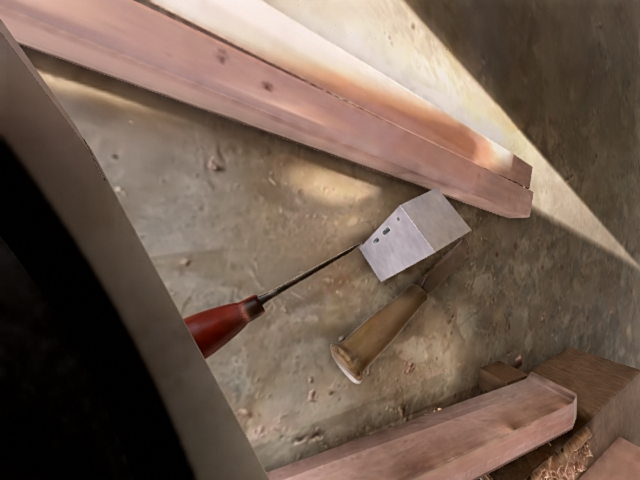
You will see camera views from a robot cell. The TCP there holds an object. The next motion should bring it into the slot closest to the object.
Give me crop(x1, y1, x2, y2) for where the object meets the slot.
crop(300, 180, 400, 280)
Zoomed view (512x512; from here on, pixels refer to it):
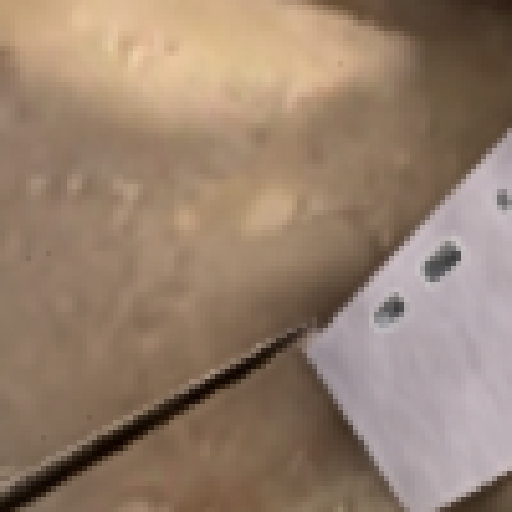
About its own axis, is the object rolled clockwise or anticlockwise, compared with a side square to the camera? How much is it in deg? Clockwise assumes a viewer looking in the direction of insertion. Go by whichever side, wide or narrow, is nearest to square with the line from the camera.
Can't tell exactly from this view: probably between 25.0° clockwise and 5.0° anticlockwise. I'd look again from closer, or from another side.
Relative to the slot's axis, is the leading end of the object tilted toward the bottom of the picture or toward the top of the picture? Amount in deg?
1.2° up
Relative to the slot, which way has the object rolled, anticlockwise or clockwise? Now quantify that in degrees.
Hard to tell from this view: somewhere between 26.0° clockwise and 4.0° anticlockwise. A closer look or another angle would help.
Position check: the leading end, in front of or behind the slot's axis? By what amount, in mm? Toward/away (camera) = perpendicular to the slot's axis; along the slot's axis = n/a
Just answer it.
0.1 mm in front
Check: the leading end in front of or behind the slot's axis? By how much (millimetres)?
0.1 mm in front
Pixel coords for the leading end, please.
(316, 325)
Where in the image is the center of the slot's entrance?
(440, 262)
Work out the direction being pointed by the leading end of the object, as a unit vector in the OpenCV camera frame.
[0.84, -0.42, 0.34]
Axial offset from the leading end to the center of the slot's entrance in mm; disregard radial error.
25.8 mm
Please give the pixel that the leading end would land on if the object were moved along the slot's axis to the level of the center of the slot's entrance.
(441, 262)
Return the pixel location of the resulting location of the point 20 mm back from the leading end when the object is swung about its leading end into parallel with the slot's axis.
(212, 379)
